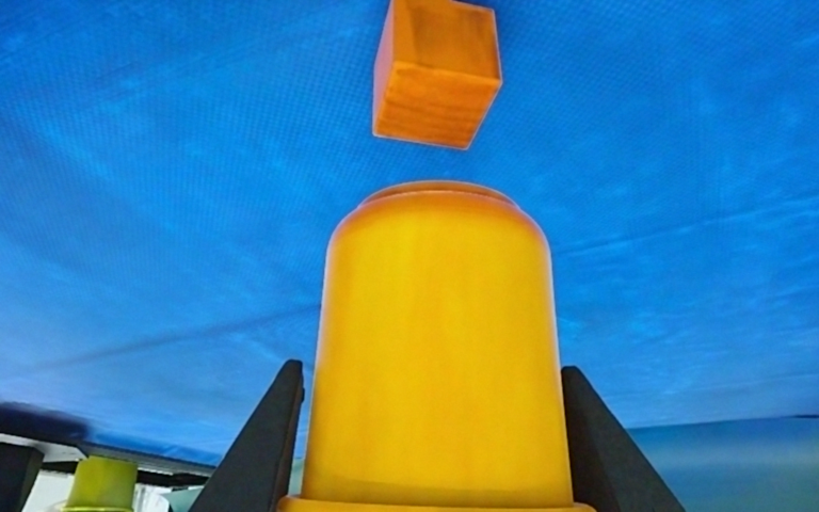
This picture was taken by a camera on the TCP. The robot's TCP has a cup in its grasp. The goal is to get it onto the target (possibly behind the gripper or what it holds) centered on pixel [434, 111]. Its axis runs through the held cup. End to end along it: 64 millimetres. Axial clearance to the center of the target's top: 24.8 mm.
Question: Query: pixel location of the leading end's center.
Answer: [438, 219]

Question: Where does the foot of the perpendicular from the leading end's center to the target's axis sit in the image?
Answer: [437, 197]

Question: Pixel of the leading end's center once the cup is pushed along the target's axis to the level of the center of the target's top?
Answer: [434, 136]

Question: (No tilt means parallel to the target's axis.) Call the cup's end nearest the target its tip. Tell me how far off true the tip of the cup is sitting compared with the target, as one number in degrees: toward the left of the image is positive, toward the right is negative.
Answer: -3°

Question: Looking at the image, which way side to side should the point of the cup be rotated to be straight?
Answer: Left

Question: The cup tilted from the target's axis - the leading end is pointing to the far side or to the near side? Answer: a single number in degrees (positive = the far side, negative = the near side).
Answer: -7

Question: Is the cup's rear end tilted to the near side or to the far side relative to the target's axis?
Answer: Far side

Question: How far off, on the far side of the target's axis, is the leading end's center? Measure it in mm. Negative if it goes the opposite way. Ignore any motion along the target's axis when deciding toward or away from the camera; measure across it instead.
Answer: 8.9

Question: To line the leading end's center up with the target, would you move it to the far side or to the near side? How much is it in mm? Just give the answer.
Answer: 8.9 mm to the near side

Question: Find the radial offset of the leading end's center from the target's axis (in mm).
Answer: 8.9
